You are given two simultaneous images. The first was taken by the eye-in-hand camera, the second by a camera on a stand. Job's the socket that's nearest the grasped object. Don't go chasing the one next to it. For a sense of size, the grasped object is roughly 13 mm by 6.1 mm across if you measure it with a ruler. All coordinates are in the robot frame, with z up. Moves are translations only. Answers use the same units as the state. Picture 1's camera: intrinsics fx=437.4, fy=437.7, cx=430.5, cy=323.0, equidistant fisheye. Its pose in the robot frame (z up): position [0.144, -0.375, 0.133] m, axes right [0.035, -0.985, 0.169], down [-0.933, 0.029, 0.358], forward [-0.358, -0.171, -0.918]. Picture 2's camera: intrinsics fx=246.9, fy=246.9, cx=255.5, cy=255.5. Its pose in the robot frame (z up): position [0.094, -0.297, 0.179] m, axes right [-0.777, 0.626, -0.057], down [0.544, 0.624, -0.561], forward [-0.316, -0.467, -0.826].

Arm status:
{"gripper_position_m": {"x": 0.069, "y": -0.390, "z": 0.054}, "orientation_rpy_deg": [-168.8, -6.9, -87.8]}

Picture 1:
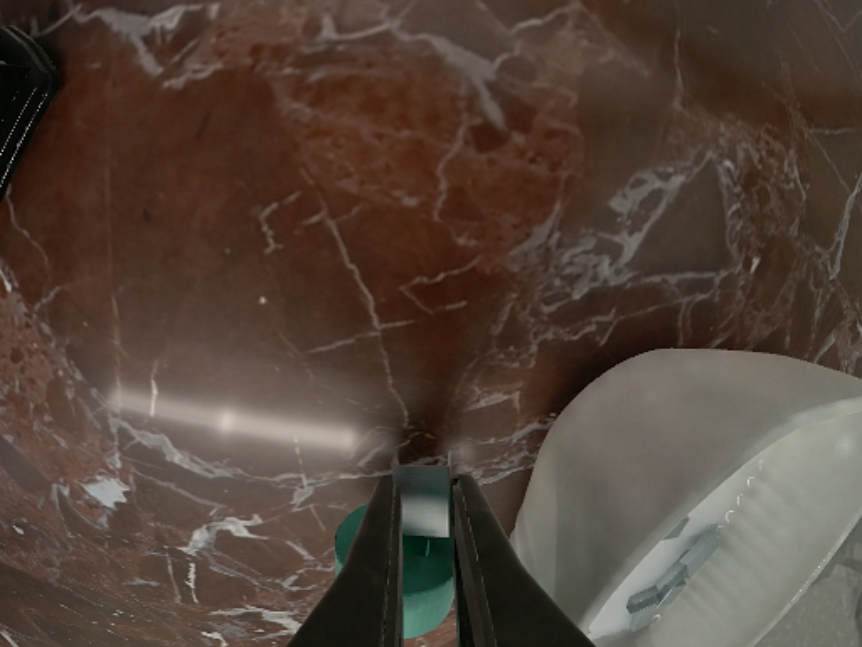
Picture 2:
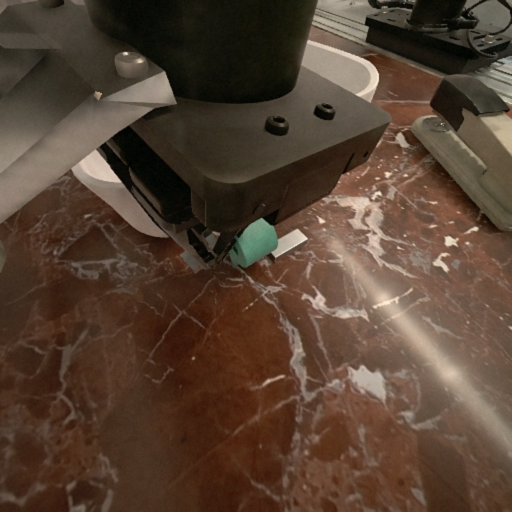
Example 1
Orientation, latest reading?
[-168.8, -6.9, -87.8]

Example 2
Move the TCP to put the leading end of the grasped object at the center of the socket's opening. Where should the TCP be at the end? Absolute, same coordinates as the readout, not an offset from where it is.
{"x": 0.063, "y": -0.384, "z": 0.053}
